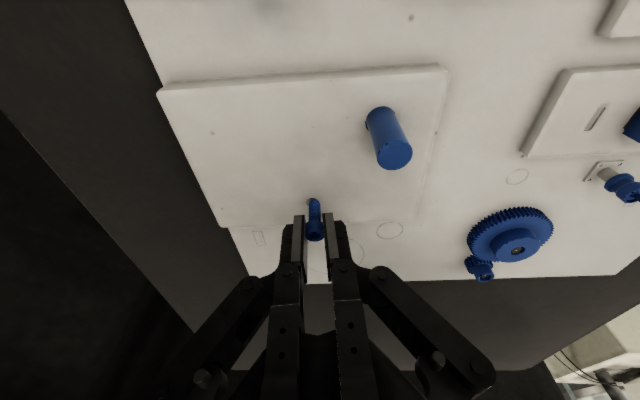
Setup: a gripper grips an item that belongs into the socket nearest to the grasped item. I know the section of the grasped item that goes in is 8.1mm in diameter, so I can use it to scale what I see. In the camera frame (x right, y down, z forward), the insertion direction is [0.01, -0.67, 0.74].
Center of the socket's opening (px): [312, 202]
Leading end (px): [314, 203]
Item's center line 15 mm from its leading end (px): [314, 219]
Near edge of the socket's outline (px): [312, 198]
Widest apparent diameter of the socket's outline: 12 px
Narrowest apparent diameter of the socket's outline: 9 px
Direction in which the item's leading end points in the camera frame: [-0.02, -0.70, 0.72]
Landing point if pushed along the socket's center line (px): [314, 200]
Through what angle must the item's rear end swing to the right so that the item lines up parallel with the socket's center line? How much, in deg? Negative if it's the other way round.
-1.4
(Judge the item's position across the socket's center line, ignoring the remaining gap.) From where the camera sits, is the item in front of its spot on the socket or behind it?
in front
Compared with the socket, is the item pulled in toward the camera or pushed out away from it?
Pulled in
